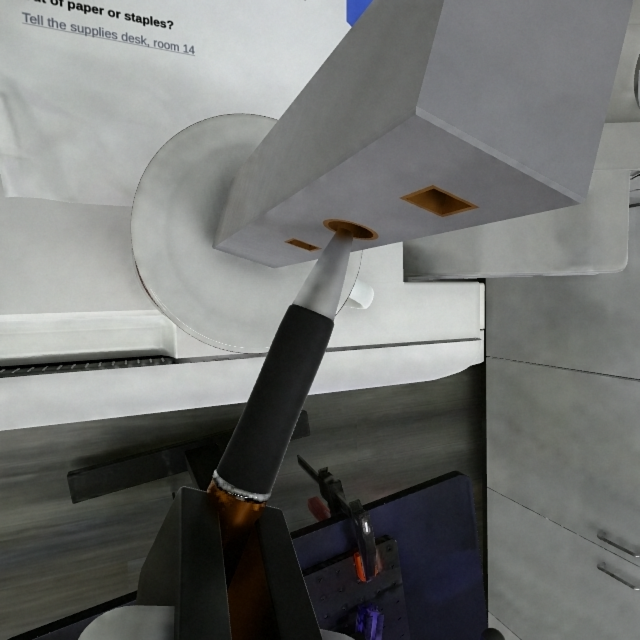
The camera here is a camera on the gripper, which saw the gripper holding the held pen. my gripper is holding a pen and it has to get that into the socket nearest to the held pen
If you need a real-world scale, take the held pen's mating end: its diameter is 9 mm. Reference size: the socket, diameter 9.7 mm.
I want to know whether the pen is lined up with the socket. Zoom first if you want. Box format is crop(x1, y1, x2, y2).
crop(230, 180, 420, 370)
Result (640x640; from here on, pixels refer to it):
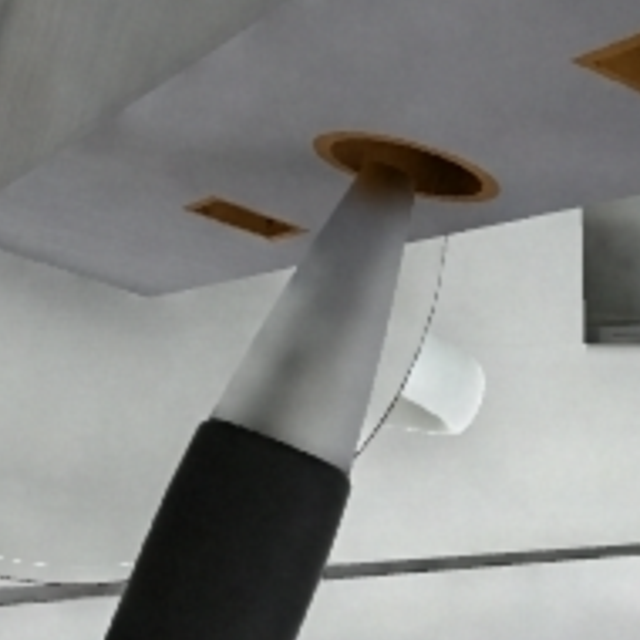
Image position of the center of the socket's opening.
[405, 168]
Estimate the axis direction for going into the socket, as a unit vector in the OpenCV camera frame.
[0.26, -0.96, 0.06]
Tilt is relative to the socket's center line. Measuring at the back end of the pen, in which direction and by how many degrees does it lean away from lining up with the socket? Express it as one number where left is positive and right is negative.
+7°
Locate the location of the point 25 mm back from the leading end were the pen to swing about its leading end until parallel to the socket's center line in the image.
[285, 567]
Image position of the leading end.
[391, 173]
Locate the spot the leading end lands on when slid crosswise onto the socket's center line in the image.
[404, 175]
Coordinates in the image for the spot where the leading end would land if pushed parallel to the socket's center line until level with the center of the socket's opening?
[392, 166]
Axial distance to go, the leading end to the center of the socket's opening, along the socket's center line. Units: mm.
0.5 mm
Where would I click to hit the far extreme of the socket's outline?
[400, 188]
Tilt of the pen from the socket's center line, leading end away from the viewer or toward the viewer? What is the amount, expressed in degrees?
0°
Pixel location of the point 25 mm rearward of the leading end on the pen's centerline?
[235, 550]
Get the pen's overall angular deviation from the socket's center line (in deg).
7°
